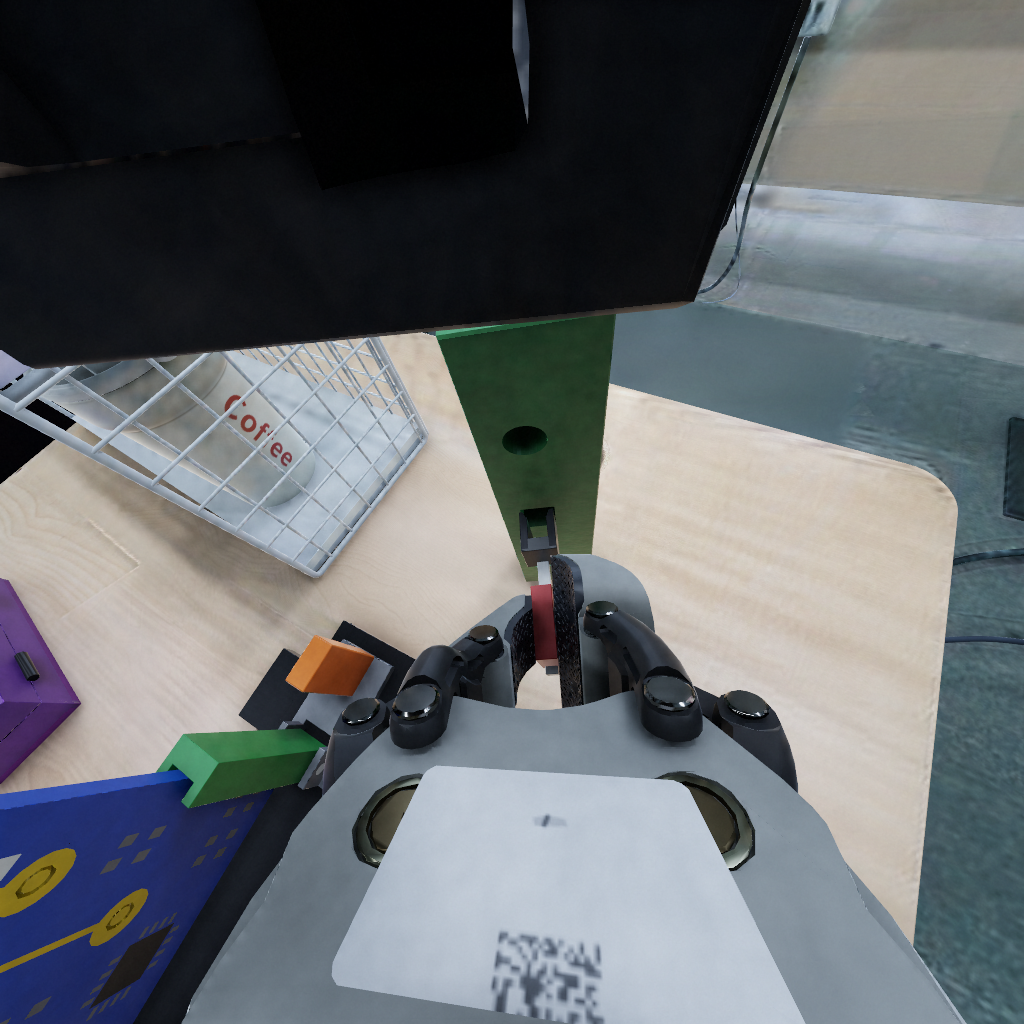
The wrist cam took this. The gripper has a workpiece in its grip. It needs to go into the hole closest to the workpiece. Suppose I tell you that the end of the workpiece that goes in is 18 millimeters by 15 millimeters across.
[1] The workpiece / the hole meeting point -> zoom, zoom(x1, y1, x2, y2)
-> zoom(370, 450, 620, 700)
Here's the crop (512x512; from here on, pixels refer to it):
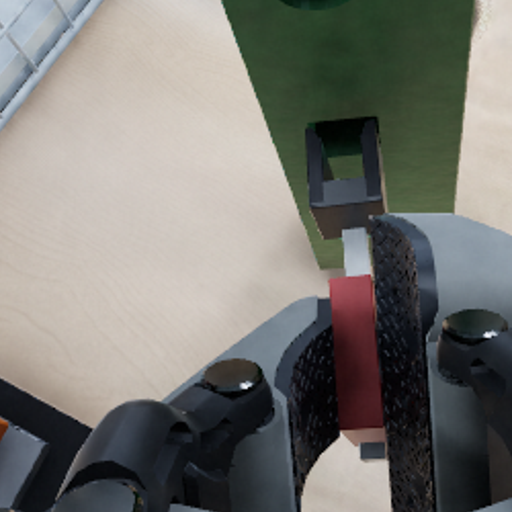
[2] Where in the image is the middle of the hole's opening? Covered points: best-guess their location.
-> (345, 138)
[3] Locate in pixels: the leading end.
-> (344, 142)
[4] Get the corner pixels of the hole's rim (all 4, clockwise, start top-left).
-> (307, 122), (377, 115), (381, 152), (316, 158)
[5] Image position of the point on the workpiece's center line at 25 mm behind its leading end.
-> (353, 248)
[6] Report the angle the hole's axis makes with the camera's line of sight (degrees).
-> 63
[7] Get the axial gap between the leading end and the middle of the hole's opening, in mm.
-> 6.7
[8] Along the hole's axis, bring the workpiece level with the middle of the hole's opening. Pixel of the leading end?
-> (342, 116)
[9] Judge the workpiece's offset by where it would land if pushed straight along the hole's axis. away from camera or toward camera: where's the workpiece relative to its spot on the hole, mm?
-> toward camera, 10.8 mm
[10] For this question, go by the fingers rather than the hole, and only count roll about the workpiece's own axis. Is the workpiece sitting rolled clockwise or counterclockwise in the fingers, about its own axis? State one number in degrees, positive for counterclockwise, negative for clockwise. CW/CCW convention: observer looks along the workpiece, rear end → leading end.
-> +5
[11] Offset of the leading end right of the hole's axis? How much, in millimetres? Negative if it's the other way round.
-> -0.3
